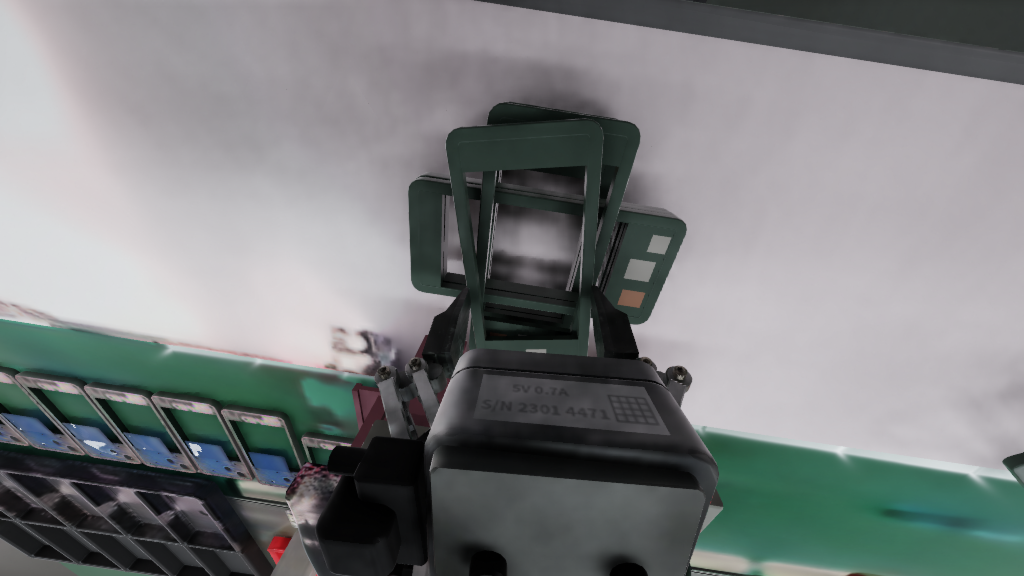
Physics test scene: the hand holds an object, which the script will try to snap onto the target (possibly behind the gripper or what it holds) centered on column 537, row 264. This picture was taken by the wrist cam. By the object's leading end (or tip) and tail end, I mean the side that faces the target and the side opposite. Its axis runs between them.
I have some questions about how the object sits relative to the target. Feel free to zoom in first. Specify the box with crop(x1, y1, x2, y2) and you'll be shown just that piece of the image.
crop(280, 0, 790, 510)
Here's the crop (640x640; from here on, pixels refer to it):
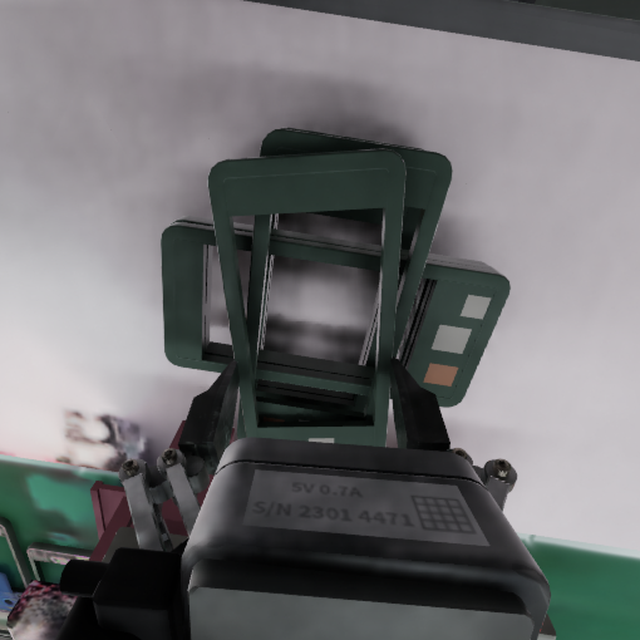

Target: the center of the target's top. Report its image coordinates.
(323, 332)

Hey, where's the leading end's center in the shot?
(312, 341)

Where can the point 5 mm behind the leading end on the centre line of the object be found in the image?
(311, 346)

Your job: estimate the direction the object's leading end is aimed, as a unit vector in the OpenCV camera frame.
[0.06, -0.50, 0.86]

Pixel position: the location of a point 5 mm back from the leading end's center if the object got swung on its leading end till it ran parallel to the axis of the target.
(311, 346)

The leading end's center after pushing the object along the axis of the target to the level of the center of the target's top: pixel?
(312, 340)

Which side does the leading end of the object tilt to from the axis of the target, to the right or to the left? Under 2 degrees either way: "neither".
neither

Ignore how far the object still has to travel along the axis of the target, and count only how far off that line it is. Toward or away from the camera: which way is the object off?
Away from the camera

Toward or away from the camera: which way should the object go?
Toward the camera

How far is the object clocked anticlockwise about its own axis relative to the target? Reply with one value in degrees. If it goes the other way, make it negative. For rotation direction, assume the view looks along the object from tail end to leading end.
11

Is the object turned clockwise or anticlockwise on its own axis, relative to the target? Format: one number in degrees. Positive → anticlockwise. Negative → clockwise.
11
